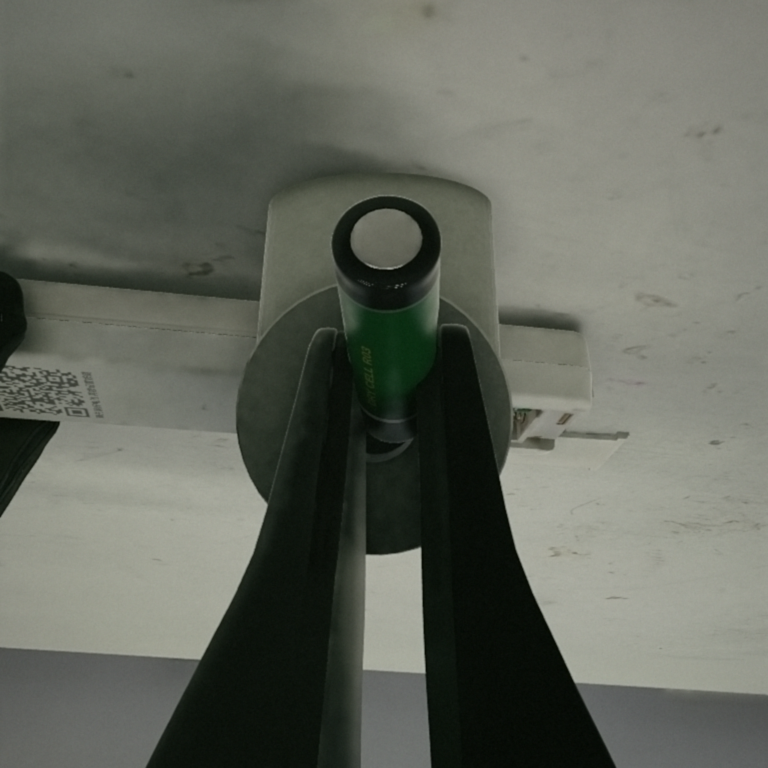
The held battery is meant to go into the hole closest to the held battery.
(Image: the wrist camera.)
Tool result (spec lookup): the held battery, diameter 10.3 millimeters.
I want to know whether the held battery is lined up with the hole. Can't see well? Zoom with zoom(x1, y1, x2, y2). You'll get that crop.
zoom(180, 220, 520, 560)
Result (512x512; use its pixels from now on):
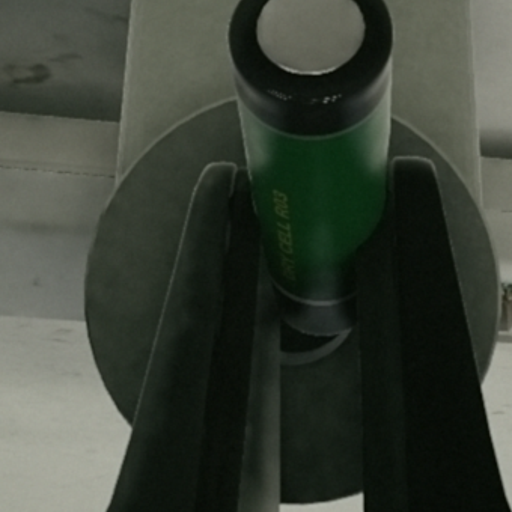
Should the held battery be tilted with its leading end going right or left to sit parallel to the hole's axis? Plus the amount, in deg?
Left, 1 deg
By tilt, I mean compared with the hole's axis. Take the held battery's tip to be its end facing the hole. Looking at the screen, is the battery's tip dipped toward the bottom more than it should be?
Yes
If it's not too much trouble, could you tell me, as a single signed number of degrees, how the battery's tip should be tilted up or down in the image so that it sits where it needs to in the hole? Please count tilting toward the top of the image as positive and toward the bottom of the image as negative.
+25°
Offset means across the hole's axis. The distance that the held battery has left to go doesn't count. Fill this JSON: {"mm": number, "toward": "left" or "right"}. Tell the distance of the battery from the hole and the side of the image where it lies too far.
{"mm": 4, "toward": "right"}
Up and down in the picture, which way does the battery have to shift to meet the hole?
Down
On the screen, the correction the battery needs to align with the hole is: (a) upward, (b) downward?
(b) downward
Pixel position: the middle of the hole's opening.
[291, 297]
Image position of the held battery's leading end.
[324, 290]
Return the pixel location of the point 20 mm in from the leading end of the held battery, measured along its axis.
[319, 196]
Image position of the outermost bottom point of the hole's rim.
[291, 365]
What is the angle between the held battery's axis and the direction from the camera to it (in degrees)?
21 deg
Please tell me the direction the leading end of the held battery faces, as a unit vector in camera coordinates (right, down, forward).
[0.03, 0.40, 0.92]
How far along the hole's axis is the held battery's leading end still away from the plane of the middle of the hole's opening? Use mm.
Can't tell exactly when looking along the axis: about 6 to 20 mm. A look from the side would help.
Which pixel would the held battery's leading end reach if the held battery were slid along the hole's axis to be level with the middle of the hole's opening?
[325, 280]
